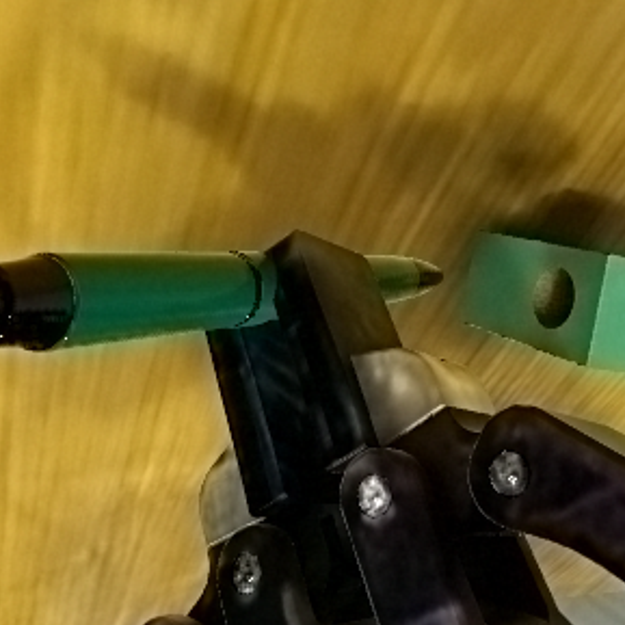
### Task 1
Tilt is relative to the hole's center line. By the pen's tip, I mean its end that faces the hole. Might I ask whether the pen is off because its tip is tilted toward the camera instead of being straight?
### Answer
No

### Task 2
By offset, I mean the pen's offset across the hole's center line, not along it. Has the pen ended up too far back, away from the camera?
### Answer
Yes

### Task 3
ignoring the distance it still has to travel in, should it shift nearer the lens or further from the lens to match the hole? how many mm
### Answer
nearer the lens, 4.8 mm

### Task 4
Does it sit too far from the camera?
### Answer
Yes.

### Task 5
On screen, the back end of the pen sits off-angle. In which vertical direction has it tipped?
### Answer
Down

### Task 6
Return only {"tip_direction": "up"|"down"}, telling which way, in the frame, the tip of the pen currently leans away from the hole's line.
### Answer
{"tip_direction": "up"}
